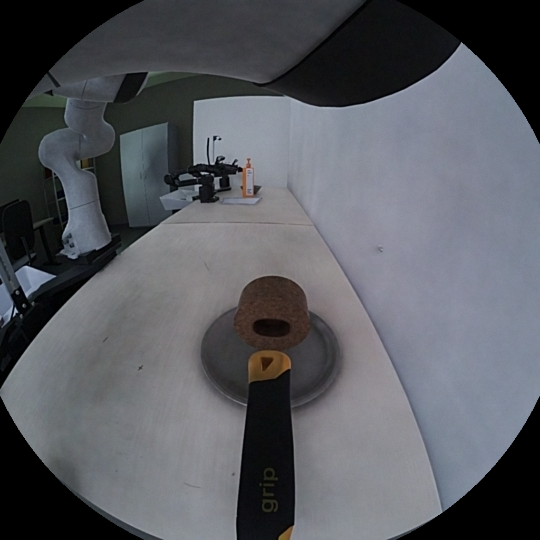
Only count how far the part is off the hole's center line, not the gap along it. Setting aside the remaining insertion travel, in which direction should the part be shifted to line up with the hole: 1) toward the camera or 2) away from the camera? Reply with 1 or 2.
2
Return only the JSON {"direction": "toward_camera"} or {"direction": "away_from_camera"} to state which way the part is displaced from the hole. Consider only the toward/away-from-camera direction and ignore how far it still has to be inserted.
{"direction": "toward_camera"}
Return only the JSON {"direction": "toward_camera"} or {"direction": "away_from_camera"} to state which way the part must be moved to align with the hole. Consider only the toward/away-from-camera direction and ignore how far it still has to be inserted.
{"direction": "away_from_camera"}
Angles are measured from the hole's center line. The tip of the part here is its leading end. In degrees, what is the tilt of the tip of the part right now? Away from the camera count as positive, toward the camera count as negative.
+6°
